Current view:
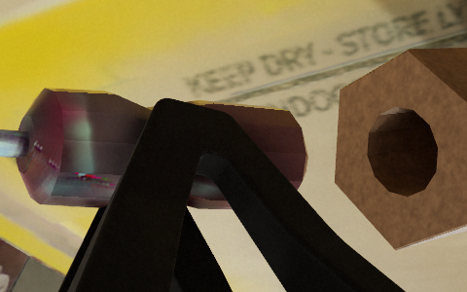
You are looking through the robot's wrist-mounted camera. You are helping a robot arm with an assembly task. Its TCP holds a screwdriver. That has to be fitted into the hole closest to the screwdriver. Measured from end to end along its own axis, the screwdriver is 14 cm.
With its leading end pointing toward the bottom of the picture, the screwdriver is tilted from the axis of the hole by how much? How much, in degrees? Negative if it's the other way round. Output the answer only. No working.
9.0
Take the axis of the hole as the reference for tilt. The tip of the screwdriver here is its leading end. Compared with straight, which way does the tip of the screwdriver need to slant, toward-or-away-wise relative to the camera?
Away from the camera
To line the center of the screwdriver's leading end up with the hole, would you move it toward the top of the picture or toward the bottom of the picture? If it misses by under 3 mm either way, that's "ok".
ok
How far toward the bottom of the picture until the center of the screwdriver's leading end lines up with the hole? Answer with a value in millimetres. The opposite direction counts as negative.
2.0
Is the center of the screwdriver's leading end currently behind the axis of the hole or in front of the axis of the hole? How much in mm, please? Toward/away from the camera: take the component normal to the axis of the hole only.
in front, 1.7 mm
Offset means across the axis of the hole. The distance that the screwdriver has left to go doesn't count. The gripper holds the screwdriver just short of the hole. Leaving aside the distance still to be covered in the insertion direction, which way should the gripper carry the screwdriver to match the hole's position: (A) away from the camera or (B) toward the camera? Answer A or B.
A
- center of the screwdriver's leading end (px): (290, 158)
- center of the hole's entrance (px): (401, 151)
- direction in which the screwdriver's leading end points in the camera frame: [0.82, 0.09, 0.56]
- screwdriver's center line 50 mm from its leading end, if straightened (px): (73, 189)
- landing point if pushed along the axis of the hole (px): (405, 142)
